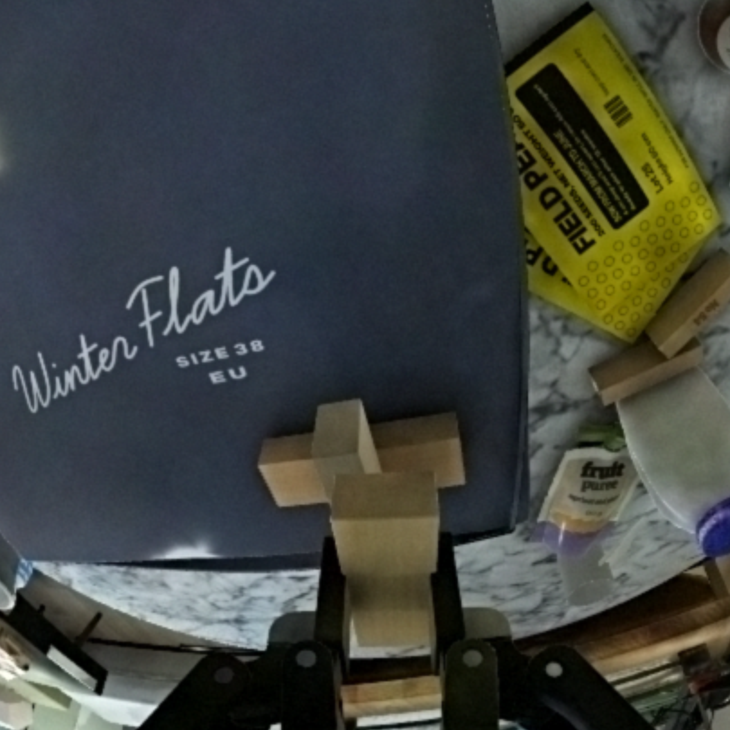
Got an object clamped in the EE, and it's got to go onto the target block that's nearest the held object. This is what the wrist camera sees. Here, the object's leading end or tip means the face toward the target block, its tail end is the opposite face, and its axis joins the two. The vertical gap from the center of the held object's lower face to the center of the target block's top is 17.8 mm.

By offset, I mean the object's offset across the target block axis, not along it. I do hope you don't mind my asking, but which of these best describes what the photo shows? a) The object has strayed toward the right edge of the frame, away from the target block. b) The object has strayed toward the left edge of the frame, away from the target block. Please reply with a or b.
a
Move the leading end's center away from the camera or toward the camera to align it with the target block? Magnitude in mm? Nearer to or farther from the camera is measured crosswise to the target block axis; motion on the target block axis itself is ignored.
Away, 12.0 mm
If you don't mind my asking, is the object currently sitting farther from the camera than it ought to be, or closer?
closer
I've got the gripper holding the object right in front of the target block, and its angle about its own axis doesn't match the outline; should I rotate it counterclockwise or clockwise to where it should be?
Rotate it 8.4° counterclockwise.
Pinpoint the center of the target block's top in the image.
(362, 531)
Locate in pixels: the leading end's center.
(390, 554)
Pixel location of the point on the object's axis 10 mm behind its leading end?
(390, 582)
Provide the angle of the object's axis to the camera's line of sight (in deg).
56.7°
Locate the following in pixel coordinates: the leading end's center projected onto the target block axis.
(360, 575)
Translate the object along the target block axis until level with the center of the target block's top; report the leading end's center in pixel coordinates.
(389, 509)
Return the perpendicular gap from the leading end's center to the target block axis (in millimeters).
15.0 mm
